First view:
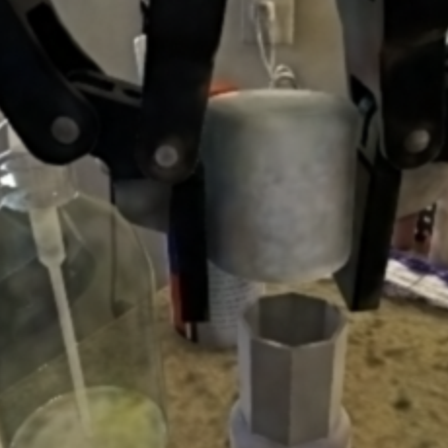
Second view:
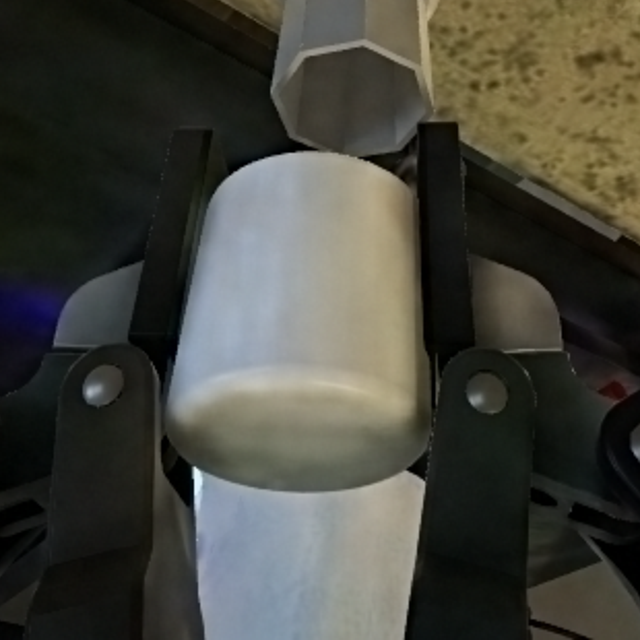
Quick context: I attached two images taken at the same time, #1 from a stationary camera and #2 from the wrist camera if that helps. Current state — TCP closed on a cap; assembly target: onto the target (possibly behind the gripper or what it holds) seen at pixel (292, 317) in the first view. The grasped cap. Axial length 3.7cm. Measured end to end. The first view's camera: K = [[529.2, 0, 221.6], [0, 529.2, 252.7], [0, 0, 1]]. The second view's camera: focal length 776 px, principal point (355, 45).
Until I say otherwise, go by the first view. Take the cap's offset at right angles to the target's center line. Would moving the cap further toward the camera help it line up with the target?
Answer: No
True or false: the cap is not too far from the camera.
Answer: True
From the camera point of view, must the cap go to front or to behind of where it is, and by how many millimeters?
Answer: To behind, 5.4 mm
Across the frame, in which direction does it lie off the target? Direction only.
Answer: left
